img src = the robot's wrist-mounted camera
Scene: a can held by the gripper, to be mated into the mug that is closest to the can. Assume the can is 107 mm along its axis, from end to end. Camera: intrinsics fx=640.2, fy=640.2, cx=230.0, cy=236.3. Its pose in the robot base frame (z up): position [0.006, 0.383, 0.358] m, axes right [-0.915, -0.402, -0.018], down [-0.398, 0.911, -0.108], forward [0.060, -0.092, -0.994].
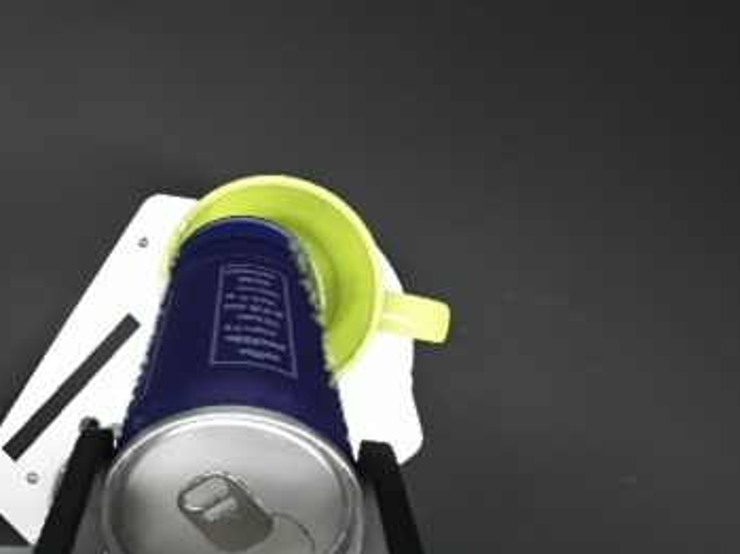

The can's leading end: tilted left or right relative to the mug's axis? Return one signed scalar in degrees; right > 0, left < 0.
1.0
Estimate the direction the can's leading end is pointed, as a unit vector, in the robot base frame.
[0.17, -0.42, -0.89]
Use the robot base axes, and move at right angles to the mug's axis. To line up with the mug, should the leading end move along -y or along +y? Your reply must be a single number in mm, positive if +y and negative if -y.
-4.0
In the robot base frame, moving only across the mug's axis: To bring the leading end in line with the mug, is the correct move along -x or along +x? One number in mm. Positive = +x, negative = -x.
-10.2
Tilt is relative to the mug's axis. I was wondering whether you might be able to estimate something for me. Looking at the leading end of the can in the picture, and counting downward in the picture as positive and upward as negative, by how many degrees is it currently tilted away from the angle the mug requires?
-27.1°
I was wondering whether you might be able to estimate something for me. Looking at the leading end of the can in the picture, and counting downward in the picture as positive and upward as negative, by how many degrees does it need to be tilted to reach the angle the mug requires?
+27.1°
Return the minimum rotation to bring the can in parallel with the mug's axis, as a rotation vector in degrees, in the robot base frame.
[25, 10, 0]
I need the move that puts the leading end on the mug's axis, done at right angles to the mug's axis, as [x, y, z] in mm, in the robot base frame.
[-10.2, -4.0, 0.0]
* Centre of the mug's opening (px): (270, 287)
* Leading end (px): (241, 283)
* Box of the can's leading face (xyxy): [169, 215, 314, 347]
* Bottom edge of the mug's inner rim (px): (271, 394)
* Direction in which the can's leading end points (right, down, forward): [0.03, -0.36, 0.93]
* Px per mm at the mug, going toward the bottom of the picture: 2.7
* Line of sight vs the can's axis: 25.1 deg
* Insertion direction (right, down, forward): [0.02, 0.11, 0.99]
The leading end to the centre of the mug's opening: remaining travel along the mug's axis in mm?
Can't tell exactly from nearly end-on: roughly 0 to 24 mm. A side view would help.
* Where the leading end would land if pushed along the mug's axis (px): (241, 285)
